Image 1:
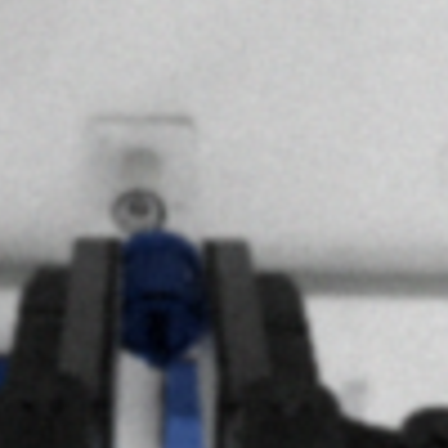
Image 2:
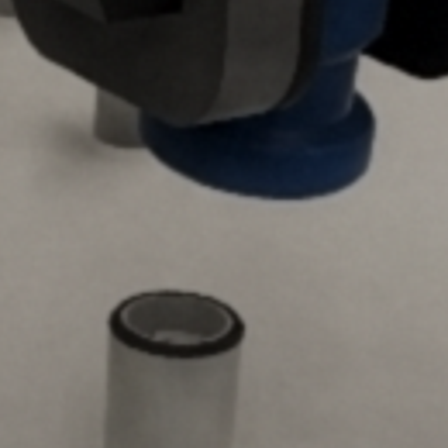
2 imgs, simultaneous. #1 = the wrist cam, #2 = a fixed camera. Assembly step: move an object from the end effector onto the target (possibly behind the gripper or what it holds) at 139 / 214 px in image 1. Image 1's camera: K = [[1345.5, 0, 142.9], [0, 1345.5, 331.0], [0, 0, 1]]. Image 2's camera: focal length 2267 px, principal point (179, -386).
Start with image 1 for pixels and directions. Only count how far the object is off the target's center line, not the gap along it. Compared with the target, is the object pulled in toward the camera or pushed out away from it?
Pushed out

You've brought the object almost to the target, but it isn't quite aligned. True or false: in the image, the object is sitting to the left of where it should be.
False

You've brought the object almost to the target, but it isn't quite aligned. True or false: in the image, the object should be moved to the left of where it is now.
True

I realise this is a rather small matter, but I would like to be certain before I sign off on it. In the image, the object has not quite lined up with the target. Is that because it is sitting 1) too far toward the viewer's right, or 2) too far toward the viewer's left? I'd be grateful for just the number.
1

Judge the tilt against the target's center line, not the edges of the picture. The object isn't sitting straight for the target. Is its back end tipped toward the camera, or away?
Away

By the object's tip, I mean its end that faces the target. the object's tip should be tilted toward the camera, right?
no
